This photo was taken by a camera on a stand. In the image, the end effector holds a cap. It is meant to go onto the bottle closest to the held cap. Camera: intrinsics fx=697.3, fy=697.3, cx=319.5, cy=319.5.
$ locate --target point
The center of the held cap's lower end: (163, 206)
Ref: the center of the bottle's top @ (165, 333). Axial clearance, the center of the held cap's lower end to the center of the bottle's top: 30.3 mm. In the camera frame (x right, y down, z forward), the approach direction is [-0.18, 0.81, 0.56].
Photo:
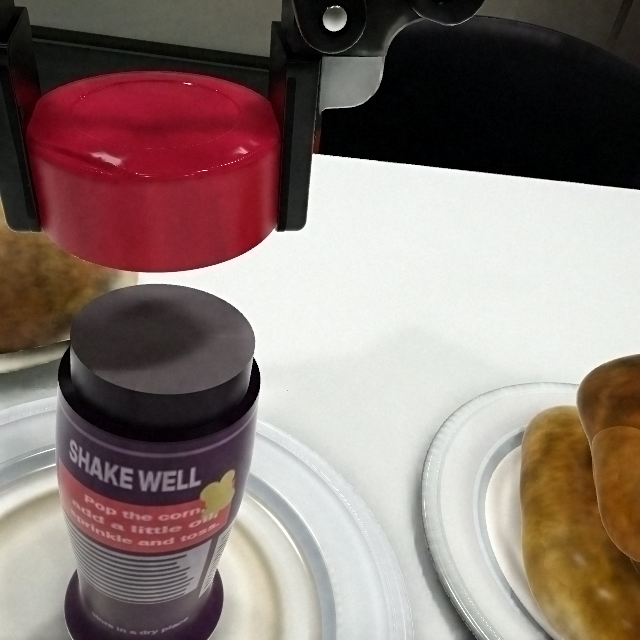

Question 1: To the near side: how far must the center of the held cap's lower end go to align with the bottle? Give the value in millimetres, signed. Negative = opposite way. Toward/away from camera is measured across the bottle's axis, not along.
5
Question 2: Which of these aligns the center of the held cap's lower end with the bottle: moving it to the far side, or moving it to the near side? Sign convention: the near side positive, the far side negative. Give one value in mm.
5
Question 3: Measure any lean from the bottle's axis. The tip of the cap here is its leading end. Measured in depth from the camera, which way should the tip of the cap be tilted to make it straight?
Toward the camera
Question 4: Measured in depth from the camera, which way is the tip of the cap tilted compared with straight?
Away from the camera
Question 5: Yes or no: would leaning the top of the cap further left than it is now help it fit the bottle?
no
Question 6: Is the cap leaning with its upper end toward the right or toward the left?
Its upper end is leaning toward the left.
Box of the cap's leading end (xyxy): [40, 153, 279, 273]
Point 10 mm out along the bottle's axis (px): (168, 297)
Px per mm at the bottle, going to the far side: 2.6
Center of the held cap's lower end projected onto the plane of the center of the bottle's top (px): (156, 321)
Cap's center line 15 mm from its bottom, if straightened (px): (167, 139)
